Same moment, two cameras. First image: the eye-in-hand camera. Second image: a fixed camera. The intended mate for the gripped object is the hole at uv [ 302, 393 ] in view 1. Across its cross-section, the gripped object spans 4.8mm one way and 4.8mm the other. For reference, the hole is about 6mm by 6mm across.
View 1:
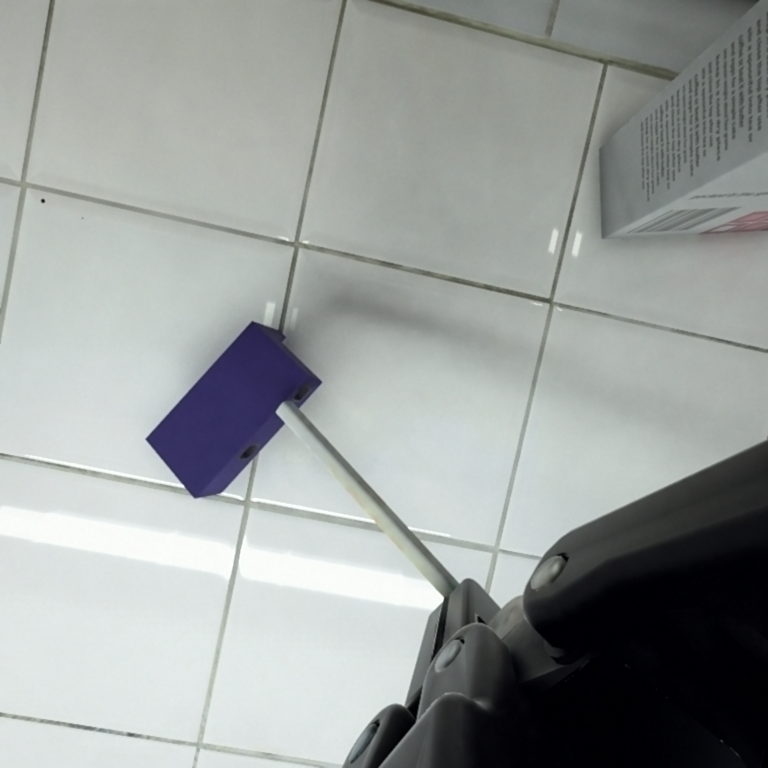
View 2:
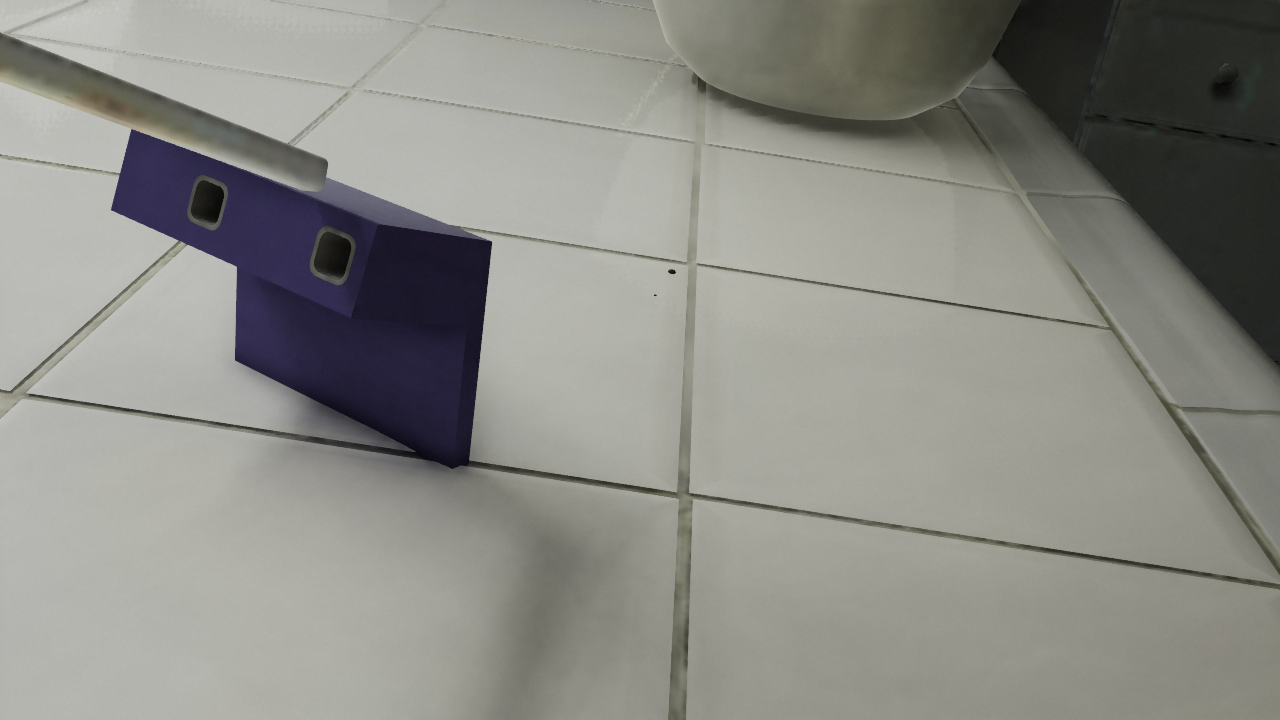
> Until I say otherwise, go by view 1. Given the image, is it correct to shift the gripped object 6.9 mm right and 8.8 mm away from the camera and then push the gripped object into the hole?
Not yet. Tilt the gripped object's back end 7 degrees away from the camera, pivoting on its leading end. Roll it 13 degrees clockwise, as seen from its back end. Then make that move, and push it straight in.
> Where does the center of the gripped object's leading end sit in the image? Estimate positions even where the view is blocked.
[284, 407]
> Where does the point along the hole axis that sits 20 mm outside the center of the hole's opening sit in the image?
[345, 436]
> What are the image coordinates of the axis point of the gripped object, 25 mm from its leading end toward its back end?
[338, 467]
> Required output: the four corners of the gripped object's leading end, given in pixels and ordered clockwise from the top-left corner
[283, 400], [293, 401], [285, 413], [274, 413]
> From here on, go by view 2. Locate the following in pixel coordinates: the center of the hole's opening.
[332, 255]
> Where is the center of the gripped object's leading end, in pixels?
[313, 174]
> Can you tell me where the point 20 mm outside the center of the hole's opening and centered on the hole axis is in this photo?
[224, 243]
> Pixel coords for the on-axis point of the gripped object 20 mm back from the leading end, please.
[207, 134]
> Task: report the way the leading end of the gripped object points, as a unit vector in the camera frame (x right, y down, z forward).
[0.44, 0.12, 0.89]
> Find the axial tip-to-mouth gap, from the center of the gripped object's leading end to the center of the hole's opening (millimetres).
2.7 mm
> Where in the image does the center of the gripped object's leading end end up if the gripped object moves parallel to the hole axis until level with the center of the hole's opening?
[326, 176]
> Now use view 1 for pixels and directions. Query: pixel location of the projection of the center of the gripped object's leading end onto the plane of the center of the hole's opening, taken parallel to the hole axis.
[278, 401]
